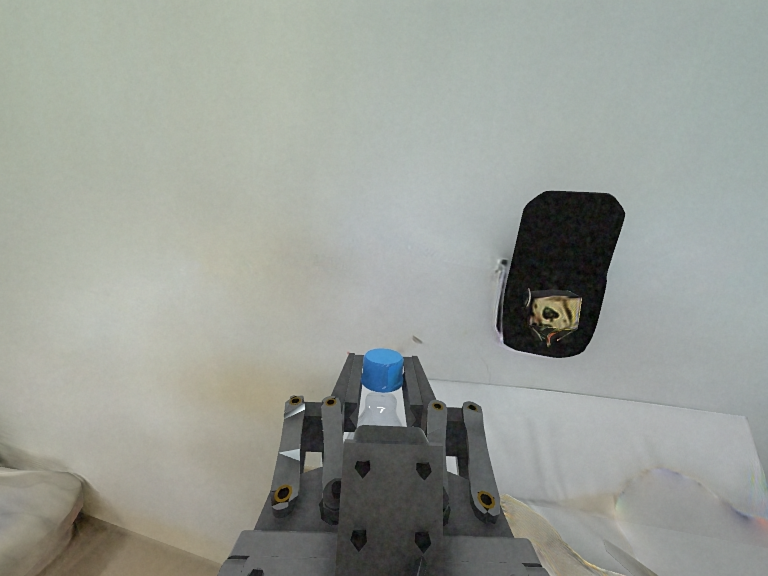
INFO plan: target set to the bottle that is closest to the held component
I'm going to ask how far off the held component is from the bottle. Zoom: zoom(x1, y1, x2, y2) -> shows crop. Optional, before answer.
zoom(340, 340, 440, 440)
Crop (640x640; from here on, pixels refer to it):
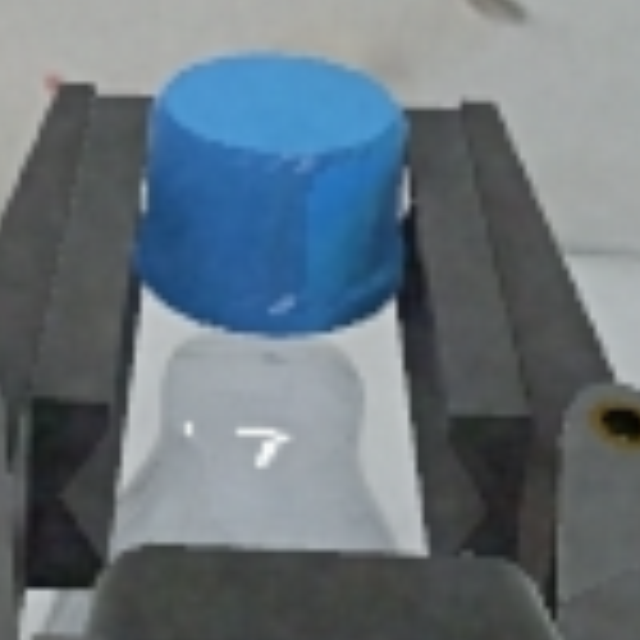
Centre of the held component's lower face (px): (269, 260)
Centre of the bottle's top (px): (263, 386)
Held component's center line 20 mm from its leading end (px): (279, 106)
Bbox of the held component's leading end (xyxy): [136, 195, 402, 338]
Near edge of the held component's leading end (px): (263, 337)
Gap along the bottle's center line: 21 mm
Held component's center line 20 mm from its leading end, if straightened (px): (281, 116)
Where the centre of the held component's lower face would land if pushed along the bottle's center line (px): (258, 403)

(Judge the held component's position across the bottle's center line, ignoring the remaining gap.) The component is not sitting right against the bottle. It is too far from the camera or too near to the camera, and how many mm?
Too near to the camera, by 3 mm.

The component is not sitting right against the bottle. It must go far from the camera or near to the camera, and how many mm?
Far from the camera, by 3 mm.

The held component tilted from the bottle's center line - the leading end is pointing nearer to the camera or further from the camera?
Nearer

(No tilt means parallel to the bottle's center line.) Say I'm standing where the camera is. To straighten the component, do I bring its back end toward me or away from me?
Toward
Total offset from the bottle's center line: 3 mm
